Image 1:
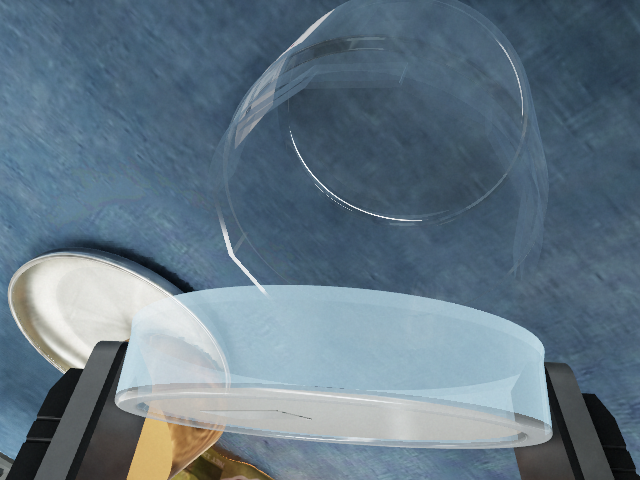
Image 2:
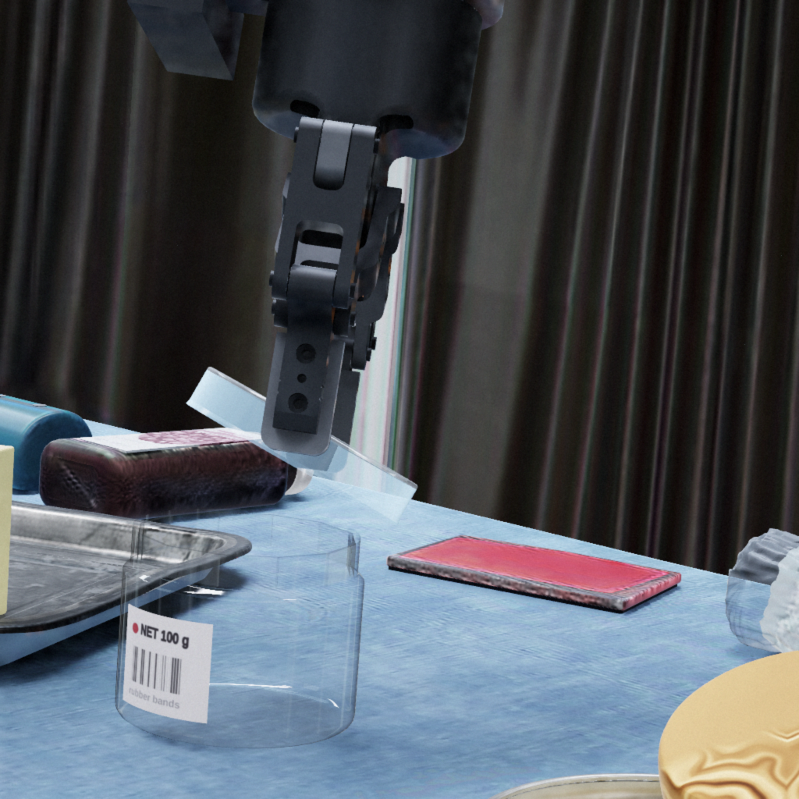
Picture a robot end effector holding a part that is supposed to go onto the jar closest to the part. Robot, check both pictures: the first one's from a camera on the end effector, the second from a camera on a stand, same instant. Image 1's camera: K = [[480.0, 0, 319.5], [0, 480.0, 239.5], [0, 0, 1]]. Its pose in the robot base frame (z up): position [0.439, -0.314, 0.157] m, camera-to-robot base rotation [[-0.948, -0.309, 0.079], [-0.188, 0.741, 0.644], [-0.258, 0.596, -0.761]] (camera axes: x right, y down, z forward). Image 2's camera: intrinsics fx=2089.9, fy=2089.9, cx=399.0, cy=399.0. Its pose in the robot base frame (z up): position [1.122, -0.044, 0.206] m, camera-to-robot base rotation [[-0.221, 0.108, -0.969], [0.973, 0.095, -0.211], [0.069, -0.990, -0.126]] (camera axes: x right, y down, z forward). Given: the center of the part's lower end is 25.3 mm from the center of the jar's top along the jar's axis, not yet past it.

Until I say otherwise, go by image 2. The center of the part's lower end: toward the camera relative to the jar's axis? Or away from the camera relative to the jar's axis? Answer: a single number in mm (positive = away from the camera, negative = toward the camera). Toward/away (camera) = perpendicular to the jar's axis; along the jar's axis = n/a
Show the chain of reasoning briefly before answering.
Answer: Image 2: leading end at x=292, y=463, jar at x=247, y=533
Image 1: leading end at x=333, y=355, jar at x=360, y=236
Let g be the gap along the axis, d the offset away from image 2's camera, and s the offset to the right in image 2
s ≈ 13.8 mm
In image 2 it looks 24.5 mm out along the axis: 0.98 g + 0.19 d = 24.5
In image 1 it looks 2.6 mm across the axis (right is positive): 0.96 d + 0.27 s = 2.6
Solving: g = 25.2 mm, d = -1.2 mm
So: -1.2

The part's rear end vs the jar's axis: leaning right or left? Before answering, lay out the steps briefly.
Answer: Leading end at x=292, y=463
10 mm back along its center line: x=306, y=438
If it were straight, that would be at x=294, y=435
The difference has a component of 12.9 px right
At about 2.92 px/mm, that's 12.9 / 2.92 = 4.4 mm
Its rear end leans asin(4.4 / 10) = 26° that way, so its leading end points left
So: right

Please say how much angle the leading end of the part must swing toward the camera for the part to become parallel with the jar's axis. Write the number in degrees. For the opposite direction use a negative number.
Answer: -8
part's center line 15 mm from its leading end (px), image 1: x=328, y=429
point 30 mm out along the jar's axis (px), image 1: x=329, y=328
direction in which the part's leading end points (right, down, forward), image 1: [0.07, -0.89, 0.44]
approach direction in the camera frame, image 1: [0.26, -0.60, 0.76]
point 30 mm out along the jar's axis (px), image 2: x=252, y=447
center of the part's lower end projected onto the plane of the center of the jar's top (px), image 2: x=287, y=536
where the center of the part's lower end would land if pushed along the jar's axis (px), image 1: x=356, y=278

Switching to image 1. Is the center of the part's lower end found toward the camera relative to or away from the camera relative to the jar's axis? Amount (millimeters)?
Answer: away, 13.7 mm
